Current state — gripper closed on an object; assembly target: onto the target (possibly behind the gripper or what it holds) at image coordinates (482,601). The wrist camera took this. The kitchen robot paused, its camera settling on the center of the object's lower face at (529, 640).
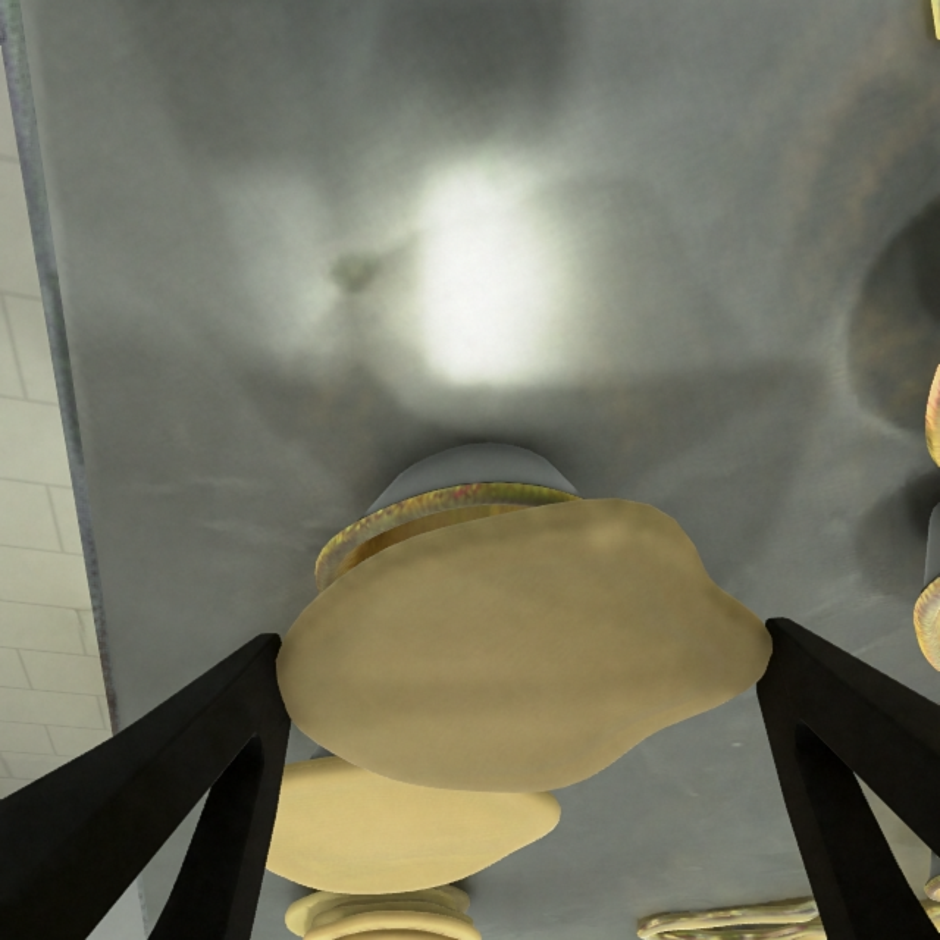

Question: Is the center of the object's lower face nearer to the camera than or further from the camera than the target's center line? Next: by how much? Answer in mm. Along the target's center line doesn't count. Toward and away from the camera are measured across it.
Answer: 5 mm nearer

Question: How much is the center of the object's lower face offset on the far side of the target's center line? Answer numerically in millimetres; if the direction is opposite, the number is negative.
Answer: -5

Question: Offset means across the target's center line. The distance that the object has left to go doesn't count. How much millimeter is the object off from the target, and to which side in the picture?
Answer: 7 mm to the right

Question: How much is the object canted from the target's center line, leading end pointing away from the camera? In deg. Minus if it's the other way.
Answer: 1
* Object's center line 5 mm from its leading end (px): (531, 670)
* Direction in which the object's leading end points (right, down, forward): [0.00, -0.72, 0.70]

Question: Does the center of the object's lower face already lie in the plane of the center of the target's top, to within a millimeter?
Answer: No
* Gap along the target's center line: 10 mm
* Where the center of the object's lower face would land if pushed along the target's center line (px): (524, 581)
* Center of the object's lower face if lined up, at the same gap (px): (484, 659)
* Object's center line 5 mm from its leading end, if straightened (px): (532, 671)
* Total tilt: 2°
